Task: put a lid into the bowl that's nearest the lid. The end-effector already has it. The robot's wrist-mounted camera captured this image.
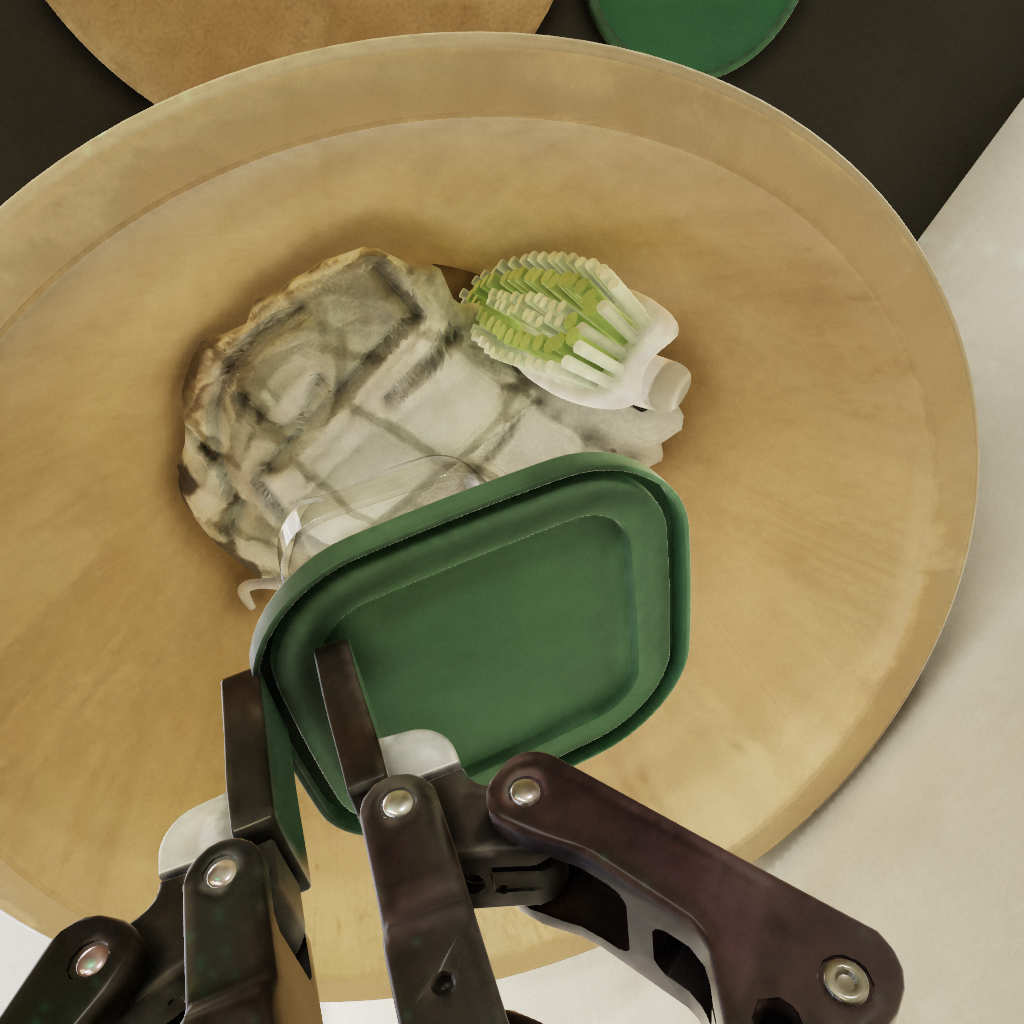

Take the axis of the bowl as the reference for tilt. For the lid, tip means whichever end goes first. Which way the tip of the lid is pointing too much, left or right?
It points too much to the left.

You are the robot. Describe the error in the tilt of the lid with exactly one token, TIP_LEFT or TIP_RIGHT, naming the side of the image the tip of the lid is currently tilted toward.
TIP_LEFT

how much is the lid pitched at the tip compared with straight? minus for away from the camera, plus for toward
+9°

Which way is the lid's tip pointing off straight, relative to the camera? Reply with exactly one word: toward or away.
toward

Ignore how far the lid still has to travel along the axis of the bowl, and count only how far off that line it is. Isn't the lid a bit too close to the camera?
Yes
